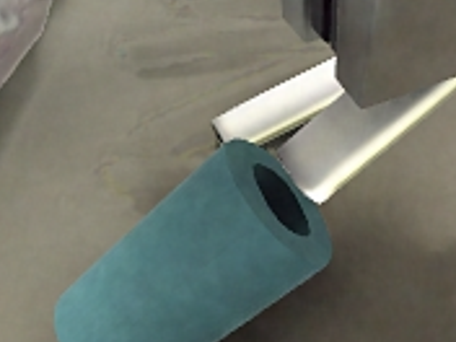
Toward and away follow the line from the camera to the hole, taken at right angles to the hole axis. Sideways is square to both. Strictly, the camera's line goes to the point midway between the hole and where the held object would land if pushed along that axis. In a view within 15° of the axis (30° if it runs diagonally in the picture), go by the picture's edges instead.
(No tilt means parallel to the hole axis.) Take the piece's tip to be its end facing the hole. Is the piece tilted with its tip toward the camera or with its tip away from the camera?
It's tilted 8.0° with its tip toward the camera.

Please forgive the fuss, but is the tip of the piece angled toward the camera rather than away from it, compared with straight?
Yes

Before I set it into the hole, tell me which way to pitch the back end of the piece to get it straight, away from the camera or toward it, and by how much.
Toward the camera by 8.0°

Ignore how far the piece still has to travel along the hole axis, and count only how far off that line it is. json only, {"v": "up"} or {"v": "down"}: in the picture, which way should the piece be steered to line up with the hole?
{"v": "down"}

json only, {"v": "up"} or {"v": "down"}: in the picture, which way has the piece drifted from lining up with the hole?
{"v": "up"}
